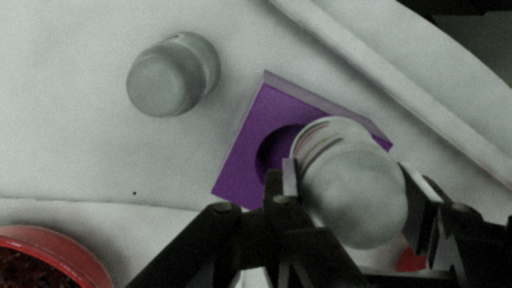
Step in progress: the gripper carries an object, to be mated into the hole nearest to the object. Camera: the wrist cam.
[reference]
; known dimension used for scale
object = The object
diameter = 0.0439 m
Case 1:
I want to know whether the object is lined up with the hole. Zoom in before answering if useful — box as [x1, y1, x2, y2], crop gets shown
[220, 38, 470, 288]
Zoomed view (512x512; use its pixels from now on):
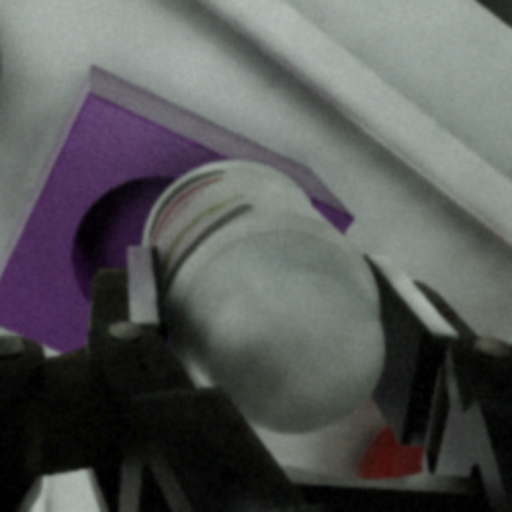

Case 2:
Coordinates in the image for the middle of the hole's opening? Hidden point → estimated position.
[156, 257]

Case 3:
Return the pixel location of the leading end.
[230, 246]

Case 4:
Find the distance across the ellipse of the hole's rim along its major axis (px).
170 px

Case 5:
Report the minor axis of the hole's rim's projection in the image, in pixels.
155 px

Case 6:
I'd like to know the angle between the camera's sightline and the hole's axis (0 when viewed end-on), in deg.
23 degrees

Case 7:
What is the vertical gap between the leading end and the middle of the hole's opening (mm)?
12 mm

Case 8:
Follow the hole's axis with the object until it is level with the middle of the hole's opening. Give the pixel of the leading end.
[223, 230]

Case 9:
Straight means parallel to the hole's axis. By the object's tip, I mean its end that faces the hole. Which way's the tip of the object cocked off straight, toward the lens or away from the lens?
Away

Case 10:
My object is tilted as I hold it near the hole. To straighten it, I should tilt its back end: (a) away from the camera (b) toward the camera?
a

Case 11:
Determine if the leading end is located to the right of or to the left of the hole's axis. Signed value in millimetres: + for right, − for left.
19

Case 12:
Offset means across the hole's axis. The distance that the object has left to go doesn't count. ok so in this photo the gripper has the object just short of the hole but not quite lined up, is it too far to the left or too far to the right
too far to the right

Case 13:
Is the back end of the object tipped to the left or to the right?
right

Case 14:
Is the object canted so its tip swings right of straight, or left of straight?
Left

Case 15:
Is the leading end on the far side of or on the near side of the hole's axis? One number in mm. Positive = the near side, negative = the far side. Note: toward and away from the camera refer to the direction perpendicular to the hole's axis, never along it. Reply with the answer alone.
3

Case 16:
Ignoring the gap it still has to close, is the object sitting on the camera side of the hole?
Yes
